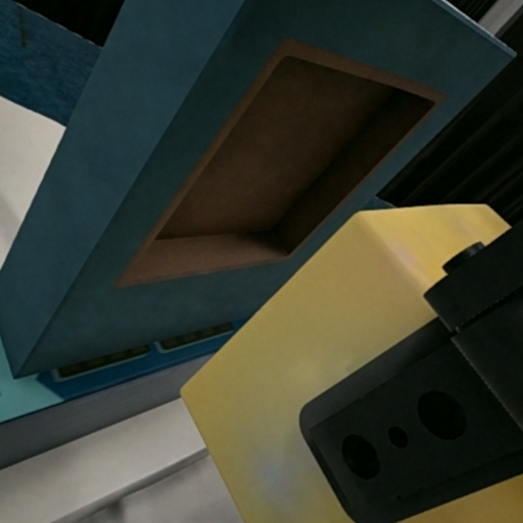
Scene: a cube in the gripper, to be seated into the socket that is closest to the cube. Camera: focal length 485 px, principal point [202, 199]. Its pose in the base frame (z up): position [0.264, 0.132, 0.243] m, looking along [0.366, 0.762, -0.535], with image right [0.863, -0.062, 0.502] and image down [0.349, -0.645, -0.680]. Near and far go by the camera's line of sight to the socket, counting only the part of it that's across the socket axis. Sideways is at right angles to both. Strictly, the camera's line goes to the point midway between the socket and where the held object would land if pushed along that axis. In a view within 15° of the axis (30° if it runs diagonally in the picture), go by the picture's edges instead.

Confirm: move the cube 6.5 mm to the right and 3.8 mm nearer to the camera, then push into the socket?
Yes. It's already straight, so go ahead.
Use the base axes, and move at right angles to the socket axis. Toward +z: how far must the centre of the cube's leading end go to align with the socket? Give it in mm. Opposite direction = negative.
7.6
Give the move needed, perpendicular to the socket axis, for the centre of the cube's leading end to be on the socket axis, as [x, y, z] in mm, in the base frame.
[-0.1, -0.1, 7.6]
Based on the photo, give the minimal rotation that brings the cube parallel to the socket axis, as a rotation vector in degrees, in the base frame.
[0, 0, 0]
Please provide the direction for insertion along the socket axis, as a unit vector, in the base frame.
[-0.49, 0.87, 0.00]
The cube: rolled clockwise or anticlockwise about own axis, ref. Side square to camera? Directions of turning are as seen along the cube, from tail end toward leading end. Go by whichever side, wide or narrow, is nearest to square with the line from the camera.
Anticlockwise
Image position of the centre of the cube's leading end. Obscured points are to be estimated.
[337, 291]
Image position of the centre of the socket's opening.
[288, 187]
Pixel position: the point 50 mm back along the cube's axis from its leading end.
[477, 481]
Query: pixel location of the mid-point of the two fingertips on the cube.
[418, 405]
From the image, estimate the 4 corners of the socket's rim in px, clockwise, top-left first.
[287, 50], [438, 101], [288, 256], [124, 280]
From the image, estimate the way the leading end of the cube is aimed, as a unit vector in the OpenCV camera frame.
[-0.47, -0.73, 0.49]
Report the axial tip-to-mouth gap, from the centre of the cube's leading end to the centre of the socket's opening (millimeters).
31.4 mm
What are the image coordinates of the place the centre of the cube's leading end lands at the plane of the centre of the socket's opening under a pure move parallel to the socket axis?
[273, 204]
